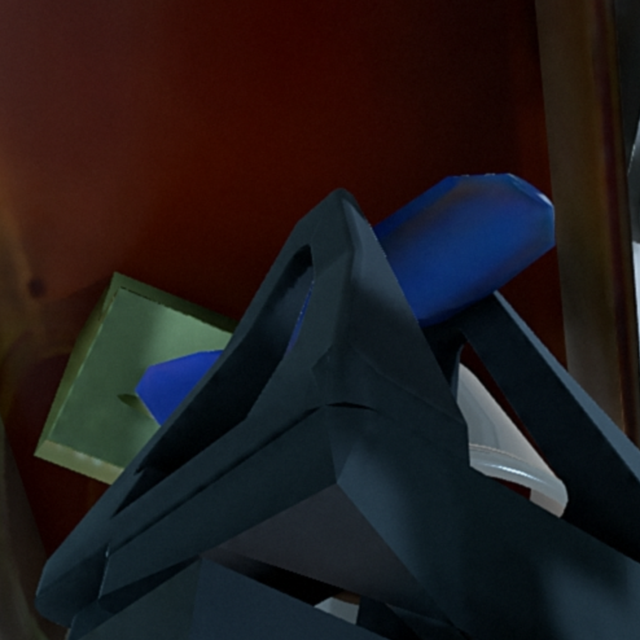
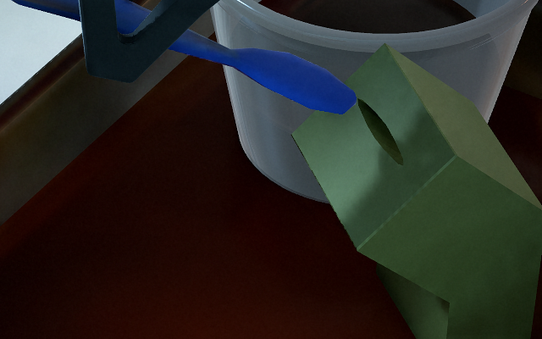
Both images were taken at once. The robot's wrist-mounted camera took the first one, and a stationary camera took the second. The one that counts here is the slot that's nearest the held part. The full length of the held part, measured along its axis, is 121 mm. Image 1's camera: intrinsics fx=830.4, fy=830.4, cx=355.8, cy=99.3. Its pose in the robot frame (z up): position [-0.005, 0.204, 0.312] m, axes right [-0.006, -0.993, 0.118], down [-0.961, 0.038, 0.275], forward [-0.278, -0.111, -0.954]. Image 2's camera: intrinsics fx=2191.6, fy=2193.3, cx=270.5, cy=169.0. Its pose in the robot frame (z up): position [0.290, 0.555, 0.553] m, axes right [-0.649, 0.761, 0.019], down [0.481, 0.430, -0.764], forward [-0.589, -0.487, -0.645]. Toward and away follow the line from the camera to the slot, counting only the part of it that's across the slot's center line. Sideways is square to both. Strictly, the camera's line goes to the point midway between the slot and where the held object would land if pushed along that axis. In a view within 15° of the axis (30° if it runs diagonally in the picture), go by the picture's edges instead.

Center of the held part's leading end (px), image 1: [167, 422]
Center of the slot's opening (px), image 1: [175, 416]
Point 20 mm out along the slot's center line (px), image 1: [191, 407]
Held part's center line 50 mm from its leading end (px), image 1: [286, 350]
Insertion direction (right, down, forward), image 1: [-0.38, 0.43, 0.82]
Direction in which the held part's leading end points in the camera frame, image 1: [-0.65, 0.53, 0.55]
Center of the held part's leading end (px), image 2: [352, 97]
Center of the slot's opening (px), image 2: [380, 131]
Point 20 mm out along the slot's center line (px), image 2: [342, 107]
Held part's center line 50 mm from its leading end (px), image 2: [211, 48]
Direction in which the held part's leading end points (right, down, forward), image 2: [0.88, 0.29, 0.39]
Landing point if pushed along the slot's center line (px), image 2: [400, 127]
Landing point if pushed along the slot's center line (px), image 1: [150, 433]

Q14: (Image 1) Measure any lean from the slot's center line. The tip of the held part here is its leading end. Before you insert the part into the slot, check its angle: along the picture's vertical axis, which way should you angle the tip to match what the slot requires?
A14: Up

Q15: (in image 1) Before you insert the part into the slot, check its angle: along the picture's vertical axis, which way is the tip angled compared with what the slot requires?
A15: Down

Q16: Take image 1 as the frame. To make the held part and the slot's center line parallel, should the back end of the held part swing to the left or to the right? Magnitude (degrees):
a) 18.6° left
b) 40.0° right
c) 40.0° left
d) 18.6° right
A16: a

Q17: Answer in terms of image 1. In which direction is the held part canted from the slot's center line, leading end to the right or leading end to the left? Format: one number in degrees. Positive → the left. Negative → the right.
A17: 18.6

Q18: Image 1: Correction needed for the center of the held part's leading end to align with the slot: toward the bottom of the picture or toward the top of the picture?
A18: Up

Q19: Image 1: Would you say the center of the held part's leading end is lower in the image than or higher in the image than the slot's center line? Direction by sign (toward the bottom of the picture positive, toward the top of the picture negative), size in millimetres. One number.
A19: 4.6

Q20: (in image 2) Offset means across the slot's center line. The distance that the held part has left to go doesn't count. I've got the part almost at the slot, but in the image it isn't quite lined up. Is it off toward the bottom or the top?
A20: top
